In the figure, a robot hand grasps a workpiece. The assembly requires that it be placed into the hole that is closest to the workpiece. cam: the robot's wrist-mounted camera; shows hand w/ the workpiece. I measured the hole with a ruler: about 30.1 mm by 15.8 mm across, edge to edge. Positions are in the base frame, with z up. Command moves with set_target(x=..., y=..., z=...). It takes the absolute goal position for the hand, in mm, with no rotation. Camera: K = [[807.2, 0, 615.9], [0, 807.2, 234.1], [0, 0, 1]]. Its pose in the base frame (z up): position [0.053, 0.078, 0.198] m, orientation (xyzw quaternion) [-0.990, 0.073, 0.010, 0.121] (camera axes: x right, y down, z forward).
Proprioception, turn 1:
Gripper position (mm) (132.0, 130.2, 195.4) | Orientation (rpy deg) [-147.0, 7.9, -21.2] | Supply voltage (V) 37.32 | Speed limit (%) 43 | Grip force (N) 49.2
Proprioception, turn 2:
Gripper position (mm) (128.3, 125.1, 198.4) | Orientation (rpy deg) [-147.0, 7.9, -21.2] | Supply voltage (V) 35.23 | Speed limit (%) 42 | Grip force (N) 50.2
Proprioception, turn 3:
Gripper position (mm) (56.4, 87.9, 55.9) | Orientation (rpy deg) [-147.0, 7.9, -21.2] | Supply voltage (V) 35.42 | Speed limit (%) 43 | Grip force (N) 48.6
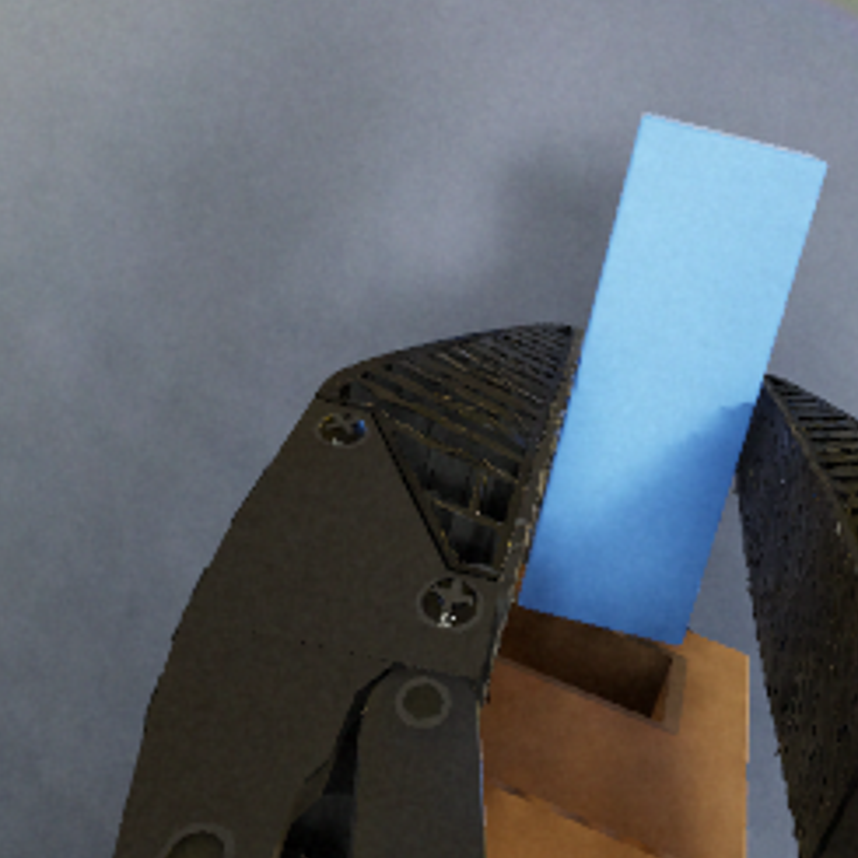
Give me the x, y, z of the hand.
(56.4, 87.9, 55.9)

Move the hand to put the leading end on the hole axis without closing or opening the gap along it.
set_target(x=54.9, y=85.4, z=62.7)
